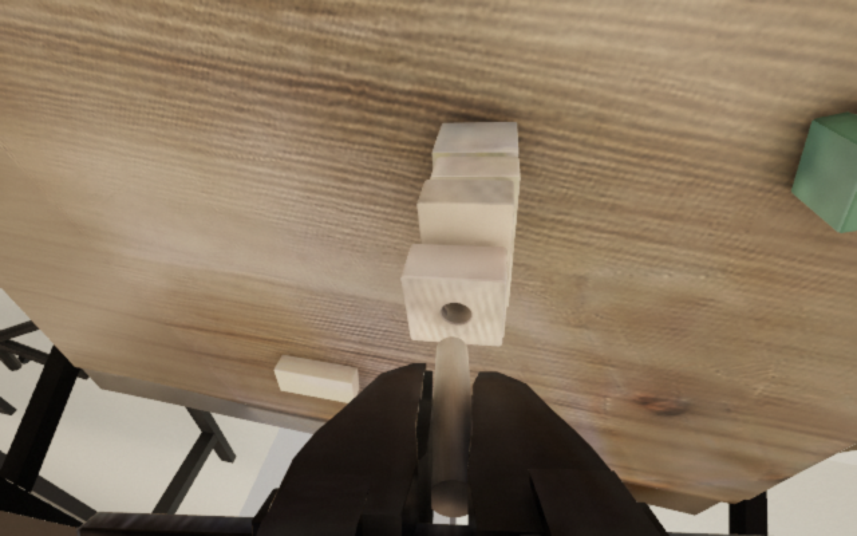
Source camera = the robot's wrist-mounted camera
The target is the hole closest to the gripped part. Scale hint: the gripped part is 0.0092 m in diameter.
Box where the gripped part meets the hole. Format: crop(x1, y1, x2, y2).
crop(360, 280, 550, 470)
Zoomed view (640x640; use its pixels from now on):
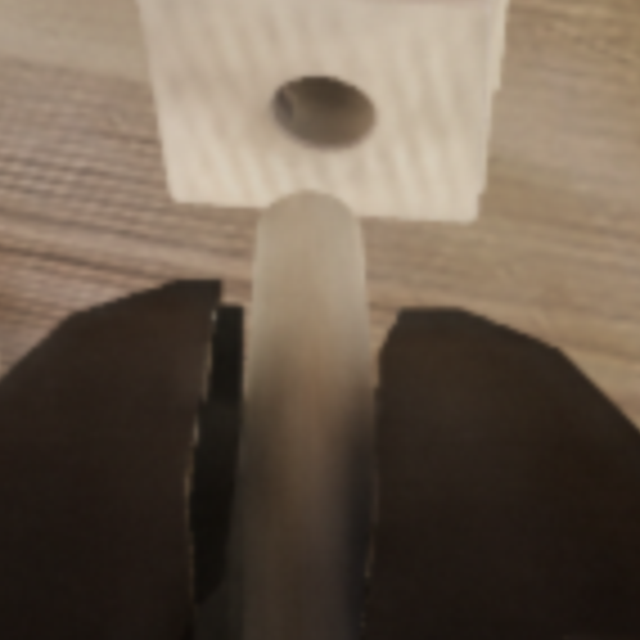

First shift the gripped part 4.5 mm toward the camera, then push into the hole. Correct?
Not yet. Tilt the gripped part's tail end 4.4° left and 20.9° away from the camera, pivoting on its leading end. Then make that move, and guide it straight in.
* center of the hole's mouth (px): [322, 116]
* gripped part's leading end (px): [308, 234]
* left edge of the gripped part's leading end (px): [256, 228]
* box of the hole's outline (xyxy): [269, 80, 375, 151]
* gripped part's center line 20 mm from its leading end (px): [309, 385]
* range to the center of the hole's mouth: 11.6 cm
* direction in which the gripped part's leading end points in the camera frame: [0.06, -0.35, 0.94]
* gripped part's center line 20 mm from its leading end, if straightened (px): [280, 448]
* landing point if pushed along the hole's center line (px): [320, 148]
